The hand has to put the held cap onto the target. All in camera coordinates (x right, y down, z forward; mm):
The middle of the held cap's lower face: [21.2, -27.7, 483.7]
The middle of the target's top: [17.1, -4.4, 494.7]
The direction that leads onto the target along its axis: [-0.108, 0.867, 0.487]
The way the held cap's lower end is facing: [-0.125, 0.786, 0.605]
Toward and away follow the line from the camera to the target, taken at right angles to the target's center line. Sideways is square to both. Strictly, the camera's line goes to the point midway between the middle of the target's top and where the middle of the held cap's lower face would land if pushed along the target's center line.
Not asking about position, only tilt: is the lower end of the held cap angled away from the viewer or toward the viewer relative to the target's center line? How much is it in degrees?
8.0° away
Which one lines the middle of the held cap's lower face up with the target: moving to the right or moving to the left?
Left
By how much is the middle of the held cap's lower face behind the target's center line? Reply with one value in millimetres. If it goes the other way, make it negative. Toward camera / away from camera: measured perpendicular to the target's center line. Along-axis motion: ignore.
2
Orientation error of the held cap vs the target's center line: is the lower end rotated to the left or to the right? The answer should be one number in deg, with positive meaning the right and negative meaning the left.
-1.9
